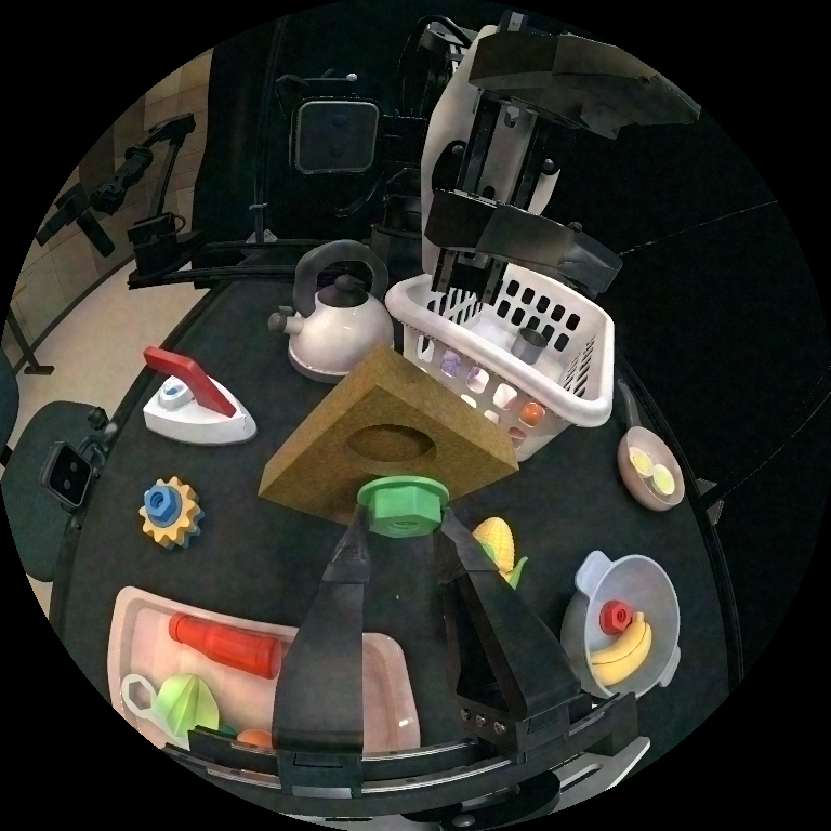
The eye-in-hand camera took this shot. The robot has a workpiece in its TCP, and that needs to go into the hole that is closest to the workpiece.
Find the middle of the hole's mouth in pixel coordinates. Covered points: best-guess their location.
[389, 453]
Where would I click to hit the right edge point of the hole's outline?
[436, 454]
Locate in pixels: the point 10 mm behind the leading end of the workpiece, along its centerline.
[403, 521]
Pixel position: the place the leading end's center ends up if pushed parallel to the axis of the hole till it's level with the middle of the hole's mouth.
[402, 454]
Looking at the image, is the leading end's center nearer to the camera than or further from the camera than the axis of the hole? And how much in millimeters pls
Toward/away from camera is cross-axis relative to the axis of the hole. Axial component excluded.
Further, 0.6 mm
